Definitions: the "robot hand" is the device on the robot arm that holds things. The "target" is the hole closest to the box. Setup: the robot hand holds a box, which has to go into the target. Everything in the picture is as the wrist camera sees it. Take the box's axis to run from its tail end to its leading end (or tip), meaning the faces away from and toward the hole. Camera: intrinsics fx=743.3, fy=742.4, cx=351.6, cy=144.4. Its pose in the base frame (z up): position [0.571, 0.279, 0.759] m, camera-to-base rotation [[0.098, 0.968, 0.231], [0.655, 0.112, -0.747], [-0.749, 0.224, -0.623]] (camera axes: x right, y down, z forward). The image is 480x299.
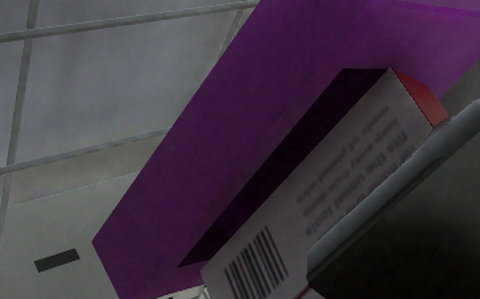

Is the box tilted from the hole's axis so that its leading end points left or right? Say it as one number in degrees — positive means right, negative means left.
4

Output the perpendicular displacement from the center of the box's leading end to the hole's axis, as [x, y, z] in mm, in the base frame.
[1.8, -1.9, 4.4]

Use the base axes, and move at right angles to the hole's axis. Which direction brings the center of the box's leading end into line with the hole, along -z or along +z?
+z

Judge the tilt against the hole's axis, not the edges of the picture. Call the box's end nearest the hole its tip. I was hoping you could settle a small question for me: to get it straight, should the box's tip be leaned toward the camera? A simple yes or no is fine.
Yes

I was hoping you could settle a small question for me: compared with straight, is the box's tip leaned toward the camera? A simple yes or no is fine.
No

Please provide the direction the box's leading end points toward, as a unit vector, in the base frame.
[-0.58, -0.79, -0.21]

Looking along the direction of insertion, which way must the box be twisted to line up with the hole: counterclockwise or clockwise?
counterclockwise

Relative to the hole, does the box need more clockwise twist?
No.
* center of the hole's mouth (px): [277, 175]
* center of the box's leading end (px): [308, 181]
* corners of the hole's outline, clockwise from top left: [342, 68], [393, 69], [228, 255], [175, 268]
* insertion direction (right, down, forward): [-0.53, -0.77, 0.35]
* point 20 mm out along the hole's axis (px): [323, 250]
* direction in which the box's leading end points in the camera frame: [-0.41, -0.70, 0.58]
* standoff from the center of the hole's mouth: 4.9 mm
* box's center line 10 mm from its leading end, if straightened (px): [332, 218]
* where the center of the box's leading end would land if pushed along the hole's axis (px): [297, 164]
